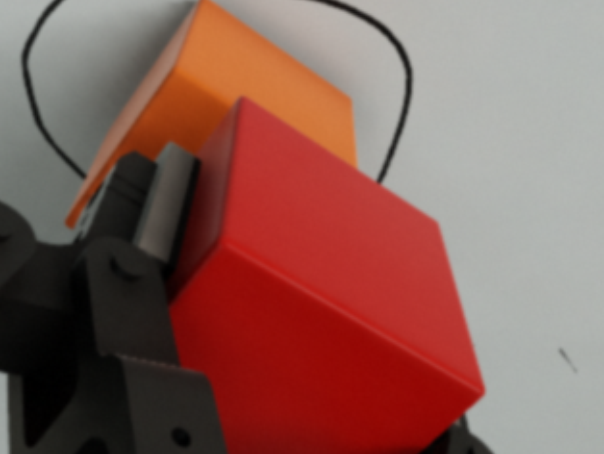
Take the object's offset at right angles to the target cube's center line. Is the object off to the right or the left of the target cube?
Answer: It's off to the right.
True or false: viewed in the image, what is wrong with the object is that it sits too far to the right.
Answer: True
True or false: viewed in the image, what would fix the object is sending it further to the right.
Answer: False
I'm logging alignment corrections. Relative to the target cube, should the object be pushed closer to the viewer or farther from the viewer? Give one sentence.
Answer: It should be pushed farther from the viewer.
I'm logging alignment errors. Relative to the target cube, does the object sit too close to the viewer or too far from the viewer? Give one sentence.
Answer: It sits too close to the viewer.
